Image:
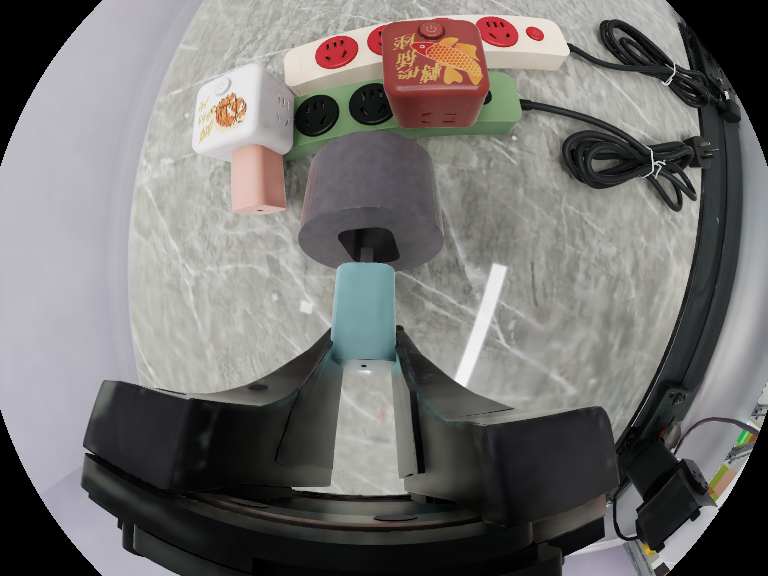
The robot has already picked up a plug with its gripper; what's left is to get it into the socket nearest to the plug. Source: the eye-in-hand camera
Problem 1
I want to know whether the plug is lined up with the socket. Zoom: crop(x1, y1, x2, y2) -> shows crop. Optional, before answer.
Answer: crop(260, 130, 500, 370)
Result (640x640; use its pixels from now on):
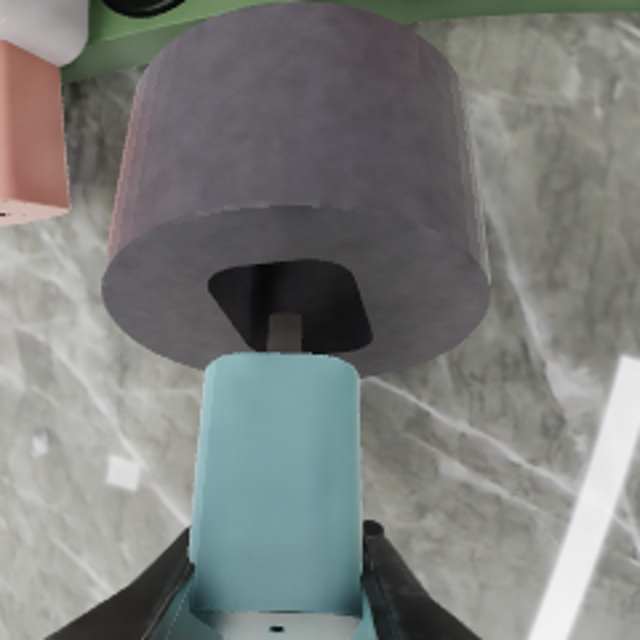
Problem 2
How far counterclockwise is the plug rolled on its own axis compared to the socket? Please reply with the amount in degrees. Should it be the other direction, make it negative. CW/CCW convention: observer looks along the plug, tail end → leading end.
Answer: -13
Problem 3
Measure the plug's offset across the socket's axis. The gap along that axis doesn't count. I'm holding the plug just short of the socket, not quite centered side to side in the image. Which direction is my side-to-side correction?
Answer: Rightward.
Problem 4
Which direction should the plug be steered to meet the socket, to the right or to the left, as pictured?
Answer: It should be steered to the right.
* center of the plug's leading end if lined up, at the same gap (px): (295, 342)
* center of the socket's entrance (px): (295, 314)
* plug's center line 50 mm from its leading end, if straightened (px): (281, 585)
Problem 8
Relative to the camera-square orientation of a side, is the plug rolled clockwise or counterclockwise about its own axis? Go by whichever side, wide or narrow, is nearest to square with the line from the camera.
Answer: counterclockwise
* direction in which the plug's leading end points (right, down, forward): [0.01, -0.92, 0.39]
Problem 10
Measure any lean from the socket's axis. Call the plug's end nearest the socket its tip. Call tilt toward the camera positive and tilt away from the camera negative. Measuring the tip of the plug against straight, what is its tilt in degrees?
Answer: -5°
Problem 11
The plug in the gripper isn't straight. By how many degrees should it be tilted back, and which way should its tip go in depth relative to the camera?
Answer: 5°, tip toward the camera
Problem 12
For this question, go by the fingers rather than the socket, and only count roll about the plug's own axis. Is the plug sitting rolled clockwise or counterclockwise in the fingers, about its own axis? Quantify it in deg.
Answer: 0 degrees
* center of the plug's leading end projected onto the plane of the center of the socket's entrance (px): (287, 301)
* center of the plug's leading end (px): (286, 330)
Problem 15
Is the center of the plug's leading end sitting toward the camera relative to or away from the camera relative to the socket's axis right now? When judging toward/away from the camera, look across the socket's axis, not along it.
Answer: toward
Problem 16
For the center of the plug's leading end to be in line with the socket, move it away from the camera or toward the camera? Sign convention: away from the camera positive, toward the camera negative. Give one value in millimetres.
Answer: 5.8
